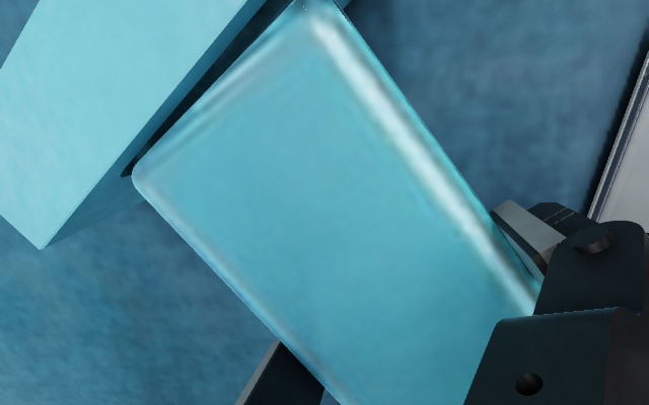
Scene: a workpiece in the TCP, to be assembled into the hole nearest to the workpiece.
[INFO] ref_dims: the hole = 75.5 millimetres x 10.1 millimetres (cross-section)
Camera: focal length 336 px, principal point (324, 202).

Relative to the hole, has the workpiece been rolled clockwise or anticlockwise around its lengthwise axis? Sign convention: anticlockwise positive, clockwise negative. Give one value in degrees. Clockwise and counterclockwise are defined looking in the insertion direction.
-0.9
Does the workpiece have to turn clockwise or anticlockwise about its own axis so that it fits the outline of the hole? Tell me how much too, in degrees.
Anticlockwise, 0.9 degrees
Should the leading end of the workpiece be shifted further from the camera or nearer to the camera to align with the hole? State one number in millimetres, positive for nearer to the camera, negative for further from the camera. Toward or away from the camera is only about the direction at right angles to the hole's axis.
-2.6
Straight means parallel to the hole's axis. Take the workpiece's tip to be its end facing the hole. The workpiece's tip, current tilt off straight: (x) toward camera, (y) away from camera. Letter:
x
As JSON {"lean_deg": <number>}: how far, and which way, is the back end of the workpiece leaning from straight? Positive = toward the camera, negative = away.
{"lean_deg": -2.3}
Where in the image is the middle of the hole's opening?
(203, 86)
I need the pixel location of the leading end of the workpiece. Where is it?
(207, 89)
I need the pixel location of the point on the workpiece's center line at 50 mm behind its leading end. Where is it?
(333, 229)
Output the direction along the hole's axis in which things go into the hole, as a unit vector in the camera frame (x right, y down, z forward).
[-0.67, -0.73, -0.14]
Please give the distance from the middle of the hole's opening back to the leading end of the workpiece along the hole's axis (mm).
2.0 mm
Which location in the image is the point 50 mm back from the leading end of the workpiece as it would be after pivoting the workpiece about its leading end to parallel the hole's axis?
(336, 229)
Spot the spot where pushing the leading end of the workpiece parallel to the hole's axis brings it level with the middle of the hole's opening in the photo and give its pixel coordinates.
(202, 83)
